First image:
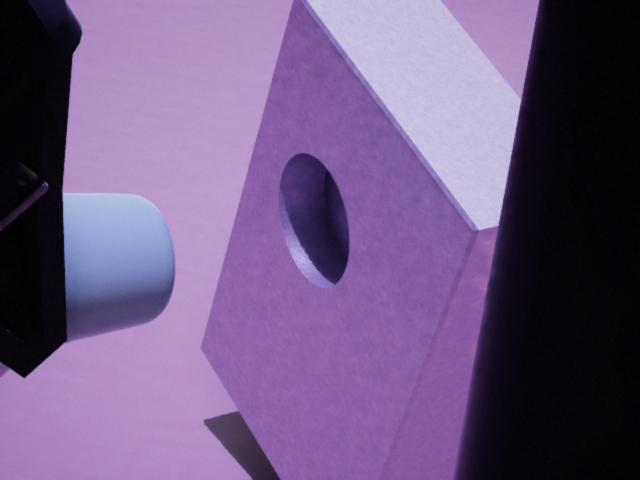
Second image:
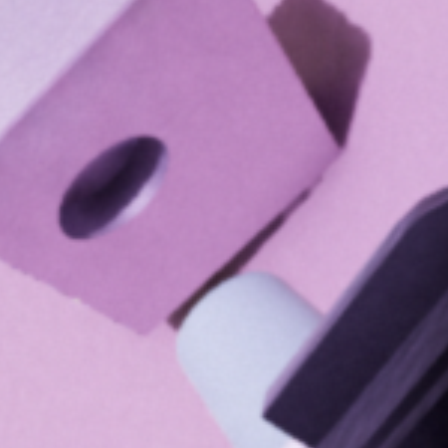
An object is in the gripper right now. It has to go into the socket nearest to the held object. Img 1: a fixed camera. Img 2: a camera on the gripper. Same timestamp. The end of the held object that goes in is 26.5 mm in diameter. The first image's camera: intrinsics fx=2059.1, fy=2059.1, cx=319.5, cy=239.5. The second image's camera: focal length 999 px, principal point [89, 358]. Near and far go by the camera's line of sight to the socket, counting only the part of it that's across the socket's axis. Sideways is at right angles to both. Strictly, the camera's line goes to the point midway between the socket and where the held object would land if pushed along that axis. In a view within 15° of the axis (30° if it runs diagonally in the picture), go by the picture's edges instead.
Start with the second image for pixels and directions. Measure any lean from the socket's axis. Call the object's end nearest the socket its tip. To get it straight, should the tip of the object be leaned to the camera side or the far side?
Lean it 9° to the camera side.
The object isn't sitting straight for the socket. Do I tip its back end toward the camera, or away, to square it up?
Away
